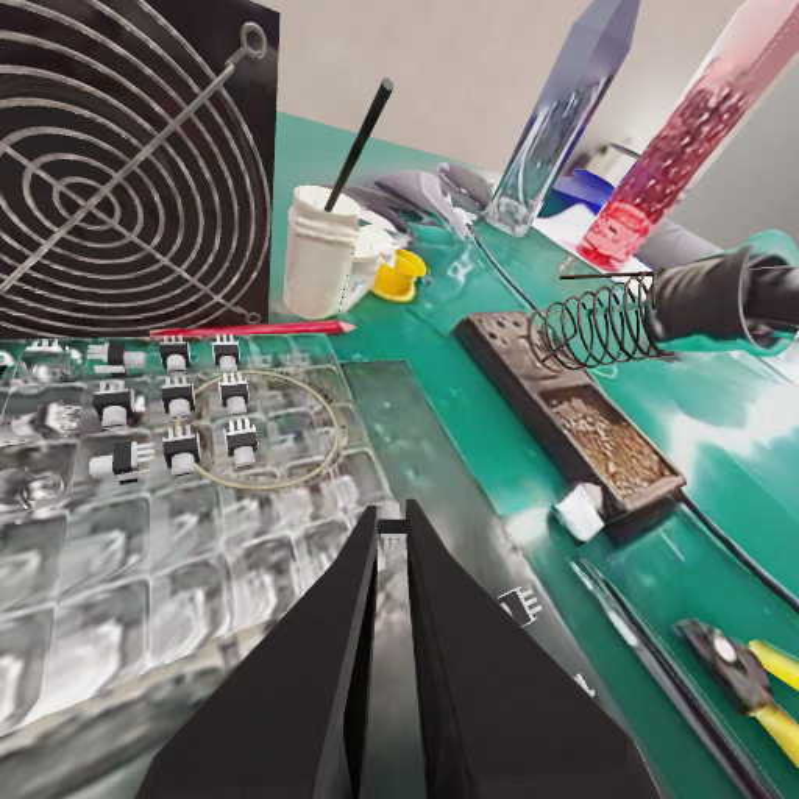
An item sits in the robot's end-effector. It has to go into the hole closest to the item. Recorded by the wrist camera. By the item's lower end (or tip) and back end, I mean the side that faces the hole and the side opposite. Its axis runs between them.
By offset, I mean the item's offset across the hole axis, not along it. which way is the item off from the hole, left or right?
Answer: right
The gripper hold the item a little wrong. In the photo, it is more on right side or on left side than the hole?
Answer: Right side
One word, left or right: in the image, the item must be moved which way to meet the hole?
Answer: left
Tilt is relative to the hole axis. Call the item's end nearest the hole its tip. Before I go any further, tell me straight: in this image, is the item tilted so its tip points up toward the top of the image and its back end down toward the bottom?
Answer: Yes
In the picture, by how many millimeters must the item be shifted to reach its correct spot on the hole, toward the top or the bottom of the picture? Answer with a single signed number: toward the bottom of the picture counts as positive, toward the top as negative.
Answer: -2 mm
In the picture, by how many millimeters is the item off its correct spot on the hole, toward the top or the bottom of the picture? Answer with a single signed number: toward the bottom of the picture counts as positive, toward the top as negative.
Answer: +2 mm
